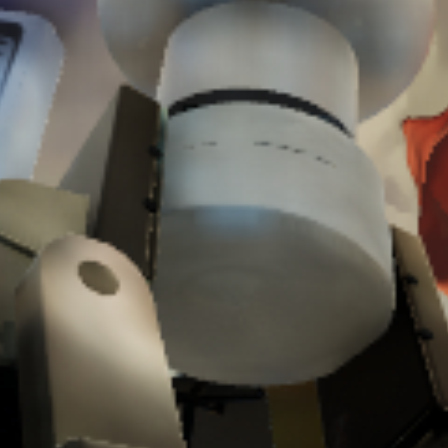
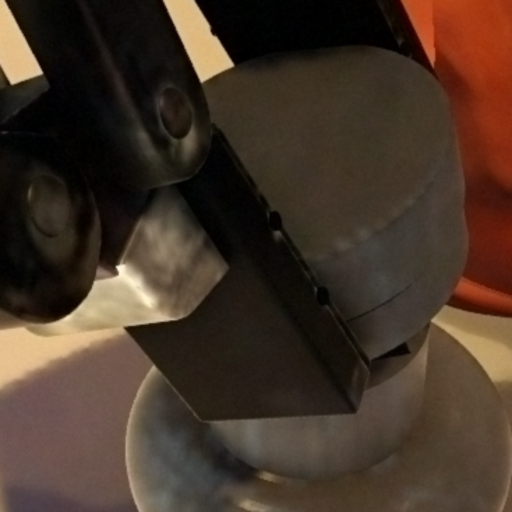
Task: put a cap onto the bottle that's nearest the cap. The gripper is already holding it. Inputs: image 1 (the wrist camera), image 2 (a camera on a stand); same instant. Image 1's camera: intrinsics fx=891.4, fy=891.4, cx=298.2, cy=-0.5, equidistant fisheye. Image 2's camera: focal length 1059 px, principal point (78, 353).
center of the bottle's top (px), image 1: (252, 153)
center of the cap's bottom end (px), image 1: (251, 203)
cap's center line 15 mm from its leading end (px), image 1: (243, 284)
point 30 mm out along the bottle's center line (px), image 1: (234, 338)
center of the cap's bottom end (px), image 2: (311, 260)
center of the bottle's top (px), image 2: (308, 311)
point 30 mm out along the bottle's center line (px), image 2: (304, 124)
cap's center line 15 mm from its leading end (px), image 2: (283, 173)
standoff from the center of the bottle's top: 8.5 mm
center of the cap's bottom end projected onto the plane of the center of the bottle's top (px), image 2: (312, 307)
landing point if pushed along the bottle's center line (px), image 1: (256, 155)

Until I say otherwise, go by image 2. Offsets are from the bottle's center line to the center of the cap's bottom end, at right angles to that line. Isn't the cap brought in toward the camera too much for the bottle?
No

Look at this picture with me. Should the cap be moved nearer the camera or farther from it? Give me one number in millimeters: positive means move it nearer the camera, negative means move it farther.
+0.8 mm

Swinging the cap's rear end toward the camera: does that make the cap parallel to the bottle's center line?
no

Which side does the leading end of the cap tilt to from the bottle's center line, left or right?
right

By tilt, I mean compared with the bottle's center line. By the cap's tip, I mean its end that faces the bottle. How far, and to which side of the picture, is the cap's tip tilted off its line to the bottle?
11.9° to the right

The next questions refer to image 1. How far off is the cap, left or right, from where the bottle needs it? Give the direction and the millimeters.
0.7 mm right

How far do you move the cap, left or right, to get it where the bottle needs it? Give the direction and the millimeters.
0.7 mm left
